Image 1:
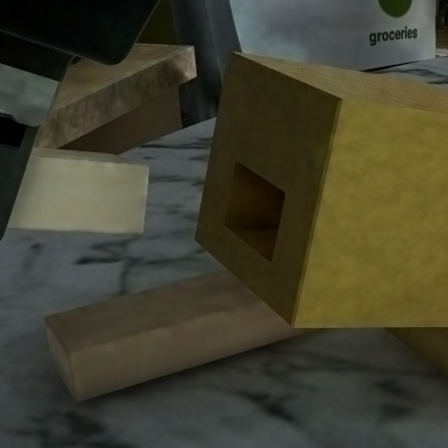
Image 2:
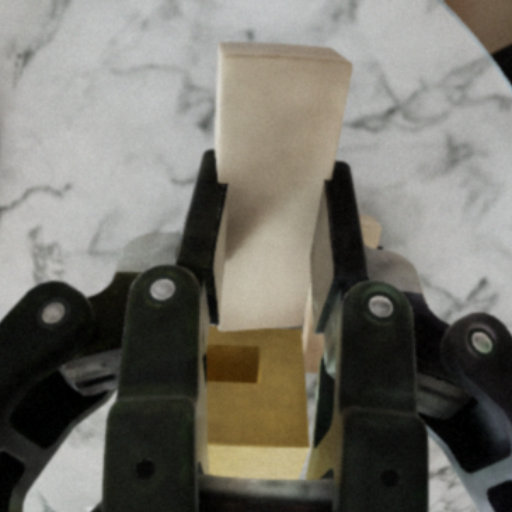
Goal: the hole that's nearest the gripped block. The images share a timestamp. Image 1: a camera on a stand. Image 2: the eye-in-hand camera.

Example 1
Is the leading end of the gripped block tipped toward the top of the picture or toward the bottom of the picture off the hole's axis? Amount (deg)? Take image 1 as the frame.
up, 0.4 degrees
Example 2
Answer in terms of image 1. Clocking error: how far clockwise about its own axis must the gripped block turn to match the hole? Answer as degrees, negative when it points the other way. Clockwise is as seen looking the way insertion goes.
9.1
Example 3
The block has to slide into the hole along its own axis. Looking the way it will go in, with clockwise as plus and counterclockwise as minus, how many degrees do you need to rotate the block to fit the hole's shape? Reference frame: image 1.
+9.1°
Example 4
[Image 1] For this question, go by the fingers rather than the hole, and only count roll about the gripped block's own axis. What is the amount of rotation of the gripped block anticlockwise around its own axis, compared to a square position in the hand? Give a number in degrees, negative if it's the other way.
10.3
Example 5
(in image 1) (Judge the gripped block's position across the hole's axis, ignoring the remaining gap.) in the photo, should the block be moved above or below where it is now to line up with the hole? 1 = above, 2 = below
2
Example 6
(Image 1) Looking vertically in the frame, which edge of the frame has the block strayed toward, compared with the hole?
The top edge
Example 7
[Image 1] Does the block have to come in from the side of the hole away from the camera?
Yes
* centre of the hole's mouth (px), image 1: [253, 209]
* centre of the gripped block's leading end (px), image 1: [128, 192]
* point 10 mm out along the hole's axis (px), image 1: [212, 207]
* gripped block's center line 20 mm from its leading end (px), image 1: [35, 186]
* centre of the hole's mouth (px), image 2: [223, 362]
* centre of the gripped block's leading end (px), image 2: [257, 311]
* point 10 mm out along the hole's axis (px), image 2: [222, 344]
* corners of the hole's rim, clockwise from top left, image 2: [188, 343], [260, 346], [260, 383], [183, 380]
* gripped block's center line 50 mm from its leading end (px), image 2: [271, 158]
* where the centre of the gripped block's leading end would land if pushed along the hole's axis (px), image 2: [253, 361]
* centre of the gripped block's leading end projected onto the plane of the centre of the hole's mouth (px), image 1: [233, 199]
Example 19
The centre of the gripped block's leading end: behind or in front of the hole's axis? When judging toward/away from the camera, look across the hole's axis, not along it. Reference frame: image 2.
behind
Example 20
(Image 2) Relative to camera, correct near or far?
Near
